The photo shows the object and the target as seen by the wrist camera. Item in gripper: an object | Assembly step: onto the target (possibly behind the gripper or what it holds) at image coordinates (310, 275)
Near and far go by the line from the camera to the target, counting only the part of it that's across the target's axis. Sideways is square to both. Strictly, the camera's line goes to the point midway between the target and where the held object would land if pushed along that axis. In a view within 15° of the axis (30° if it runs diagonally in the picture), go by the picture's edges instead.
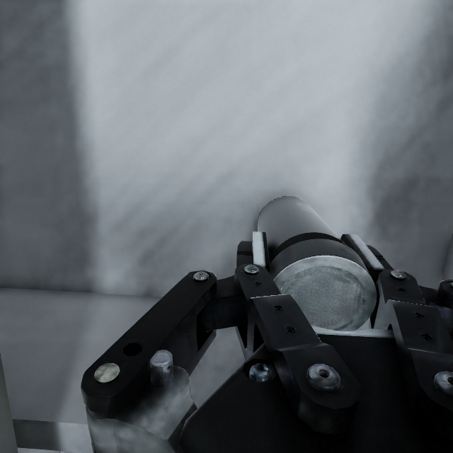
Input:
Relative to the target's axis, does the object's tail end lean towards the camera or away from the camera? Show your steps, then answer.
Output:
Leading end at [314, 282]
10 mm back along its center line: [318, 297]
If it were straight, that would be at [319, 293]
The difference has a component of 3.9 px away from the camera
At about 2.37 px/mm, that's 3.9 / 2.37 = 1.6 mm
Its tail end leans asin(1.6 / 10) = 9° that way, so its leading end points towards the camera
Answer: Away

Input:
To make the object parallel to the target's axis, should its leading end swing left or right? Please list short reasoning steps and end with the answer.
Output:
Leading end at [314, 282]
10 mm back along its center line: [318, 297]
If it were straight, that would be at [319, 293]
The difference has a component of 2.6 px left
At about 2.65 px/mm, that's 2.6 / 2.65 = 1.0 mm
Its tail end leans asin(1.0 / 10) = 6° that way, so its leading end points right
Answer: Left

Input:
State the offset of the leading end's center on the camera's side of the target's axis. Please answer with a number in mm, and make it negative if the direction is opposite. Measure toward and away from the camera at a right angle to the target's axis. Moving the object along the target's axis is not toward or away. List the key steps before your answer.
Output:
Leading end at [314, 282], target at [310, 275]
Gap along the axis ≈ 10.8 mm
Pushed straight on, it lands at [309, 271]
Its miss has a component of 4.4 px towards the camera
Scale that way ≈ 2.08 px/mm
Offset = 4.4 / 2.08 = 2.1 mm
Answer: 2.1

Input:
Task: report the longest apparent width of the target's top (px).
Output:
93

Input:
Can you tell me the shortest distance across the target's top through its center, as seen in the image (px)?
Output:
83

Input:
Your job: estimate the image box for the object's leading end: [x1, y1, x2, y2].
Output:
[264, 239, 366, 319]

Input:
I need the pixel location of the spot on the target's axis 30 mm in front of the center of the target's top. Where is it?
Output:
[326, 310]

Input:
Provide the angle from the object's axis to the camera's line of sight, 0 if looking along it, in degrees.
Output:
37

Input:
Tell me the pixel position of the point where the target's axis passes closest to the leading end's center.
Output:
[315, 286]
